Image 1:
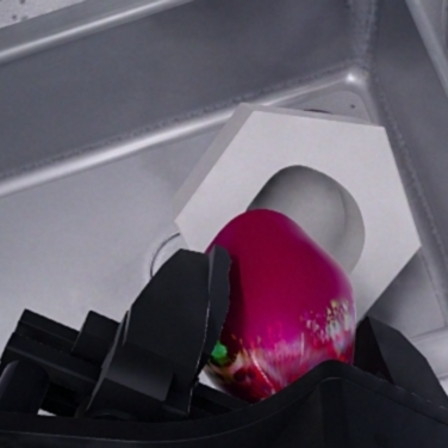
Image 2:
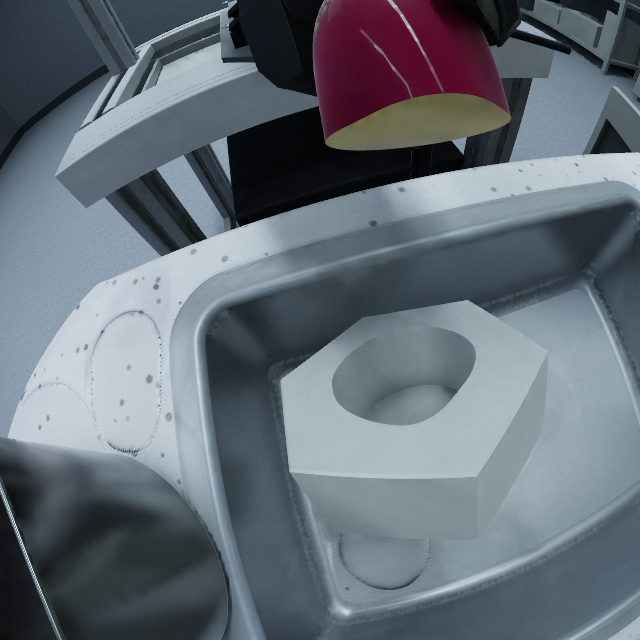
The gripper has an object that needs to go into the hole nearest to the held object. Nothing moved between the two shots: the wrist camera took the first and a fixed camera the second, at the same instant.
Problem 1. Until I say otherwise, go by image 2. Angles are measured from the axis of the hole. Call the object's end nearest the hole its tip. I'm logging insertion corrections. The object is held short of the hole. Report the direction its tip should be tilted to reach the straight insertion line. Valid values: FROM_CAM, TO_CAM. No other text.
FROM_CAM
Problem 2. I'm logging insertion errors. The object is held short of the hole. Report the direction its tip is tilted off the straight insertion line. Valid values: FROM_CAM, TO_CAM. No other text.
TO_CAM
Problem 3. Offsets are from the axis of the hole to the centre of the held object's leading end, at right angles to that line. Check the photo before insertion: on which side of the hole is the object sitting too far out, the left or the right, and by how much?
The right, 21 mm
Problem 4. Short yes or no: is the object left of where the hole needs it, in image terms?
No
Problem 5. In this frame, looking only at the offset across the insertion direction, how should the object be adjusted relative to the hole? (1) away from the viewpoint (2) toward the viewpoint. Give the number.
1
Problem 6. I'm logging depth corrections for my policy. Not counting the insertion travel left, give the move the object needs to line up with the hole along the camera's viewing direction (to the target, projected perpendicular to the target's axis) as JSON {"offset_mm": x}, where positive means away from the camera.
{"offset_mm": 3}
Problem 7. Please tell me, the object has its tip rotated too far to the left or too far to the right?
Too far to the left.
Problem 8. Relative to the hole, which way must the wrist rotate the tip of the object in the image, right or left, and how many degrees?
Right, 8 degrees
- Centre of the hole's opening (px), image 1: (302, 234)
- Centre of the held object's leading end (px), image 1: (269, 290)
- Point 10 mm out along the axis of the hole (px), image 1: (308, 242)
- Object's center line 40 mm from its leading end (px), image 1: (273, 387)
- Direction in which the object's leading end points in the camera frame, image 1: [0.00, -0.54, 0.84]
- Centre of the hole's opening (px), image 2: (401, 368)
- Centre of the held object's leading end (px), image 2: (417, 127)
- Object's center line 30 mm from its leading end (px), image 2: (387, 15)
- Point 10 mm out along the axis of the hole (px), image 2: (392, 340)
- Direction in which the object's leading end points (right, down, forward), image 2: [0.18, 0.94, 0.29]
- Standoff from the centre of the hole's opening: 60 mm
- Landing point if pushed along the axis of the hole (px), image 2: (472, 357)
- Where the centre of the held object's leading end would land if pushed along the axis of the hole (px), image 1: (240, 231)
